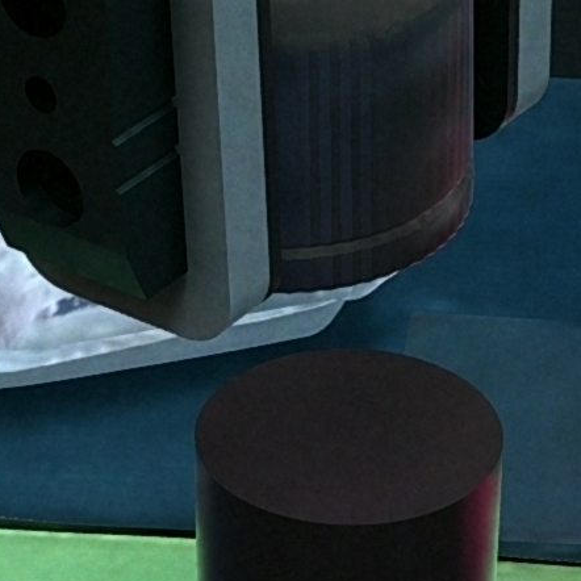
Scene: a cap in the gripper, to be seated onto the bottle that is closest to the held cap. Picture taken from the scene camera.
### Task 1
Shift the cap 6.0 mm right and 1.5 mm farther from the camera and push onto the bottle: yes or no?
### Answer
Yes. It's already straight, so go ahead.
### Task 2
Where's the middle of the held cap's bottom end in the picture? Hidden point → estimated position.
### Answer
(279, 195)
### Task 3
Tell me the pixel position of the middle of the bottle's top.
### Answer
(349, 432)
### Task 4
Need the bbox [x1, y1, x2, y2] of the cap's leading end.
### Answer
[84, 101, 472, 300]
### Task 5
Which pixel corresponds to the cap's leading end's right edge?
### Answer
(473, 194)
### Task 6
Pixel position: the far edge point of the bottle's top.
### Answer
(347, 347)
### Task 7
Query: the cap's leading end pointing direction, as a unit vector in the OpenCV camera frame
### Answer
[0.00, 0.81, 0.59]
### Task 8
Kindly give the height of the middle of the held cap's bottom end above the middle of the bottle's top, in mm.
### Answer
25.4 mm
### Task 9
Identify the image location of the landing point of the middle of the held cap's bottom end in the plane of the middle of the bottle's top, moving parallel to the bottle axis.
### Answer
(282, 442)
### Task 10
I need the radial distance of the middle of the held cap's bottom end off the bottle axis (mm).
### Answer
6.2 mm
